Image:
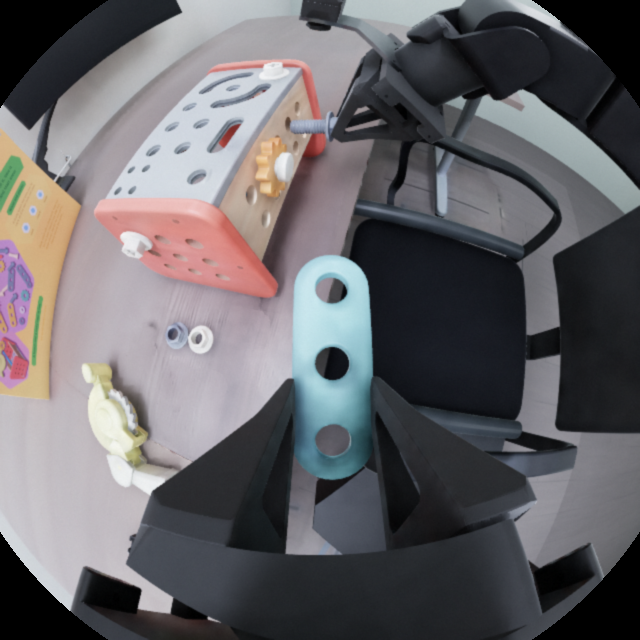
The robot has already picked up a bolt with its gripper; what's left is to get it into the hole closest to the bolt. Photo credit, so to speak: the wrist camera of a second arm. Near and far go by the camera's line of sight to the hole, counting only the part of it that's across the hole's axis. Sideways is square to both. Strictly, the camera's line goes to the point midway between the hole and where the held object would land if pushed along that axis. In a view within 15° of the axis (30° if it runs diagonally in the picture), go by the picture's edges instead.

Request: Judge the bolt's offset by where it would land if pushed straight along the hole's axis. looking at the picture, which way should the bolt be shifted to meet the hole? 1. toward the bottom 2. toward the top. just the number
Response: 2
